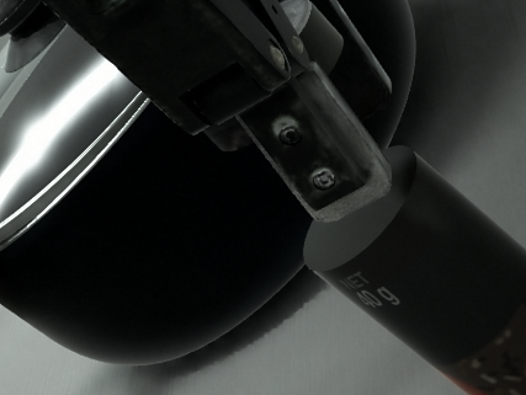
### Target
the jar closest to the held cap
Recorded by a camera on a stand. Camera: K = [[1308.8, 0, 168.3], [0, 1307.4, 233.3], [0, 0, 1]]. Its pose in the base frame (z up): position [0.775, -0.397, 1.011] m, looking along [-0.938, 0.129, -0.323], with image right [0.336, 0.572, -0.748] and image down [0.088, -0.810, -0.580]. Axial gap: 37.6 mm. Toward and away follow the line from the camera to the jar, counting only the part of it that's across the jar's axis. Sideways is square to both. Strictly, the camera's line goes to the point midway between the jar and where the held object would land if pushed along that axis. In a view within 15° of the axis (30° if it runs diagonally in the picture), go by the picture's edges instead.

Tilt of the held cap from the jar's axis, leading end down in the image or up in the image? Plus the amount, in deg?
down, 6 deg

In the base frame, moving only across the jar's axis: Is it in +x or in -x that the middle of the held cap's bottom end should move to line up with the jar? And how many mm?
-x, 5 mm

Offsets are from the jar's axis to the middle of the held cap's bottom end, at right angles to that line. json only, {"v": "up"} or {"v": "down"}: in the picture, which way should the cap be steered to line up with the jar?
{"v": "down"}

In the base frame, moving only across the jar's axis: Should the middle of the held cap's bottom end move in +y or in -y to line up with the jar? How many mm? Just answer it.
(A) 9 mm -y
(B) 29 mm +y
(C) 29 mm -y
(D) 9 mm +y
A

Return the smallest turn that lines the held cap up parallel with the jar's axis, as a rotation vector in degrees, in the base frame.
[6, -1, 0]

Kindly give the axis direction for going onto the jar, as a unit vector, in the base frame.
[0.00, 0.00, -1.00]

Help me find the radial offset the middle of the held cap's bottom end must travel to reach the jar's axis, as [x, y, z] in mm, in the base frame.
[-4.6, -8.5, 0.0]

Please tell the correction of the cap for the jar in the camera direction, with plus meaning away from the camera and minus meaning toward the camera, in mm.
+2 mm

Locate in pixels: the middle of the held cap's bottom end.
[278, 91]

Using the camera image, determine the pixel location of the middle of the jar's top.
[358, 207]

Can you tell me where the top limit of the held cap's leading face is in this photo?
[338, 33]

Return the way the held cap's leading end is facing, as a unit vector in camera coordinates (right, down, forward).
[0.68, 0.66, 0.32]

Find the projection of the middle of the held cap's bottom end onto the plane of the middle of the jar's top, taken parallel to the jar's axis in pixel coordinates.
[385, 181]
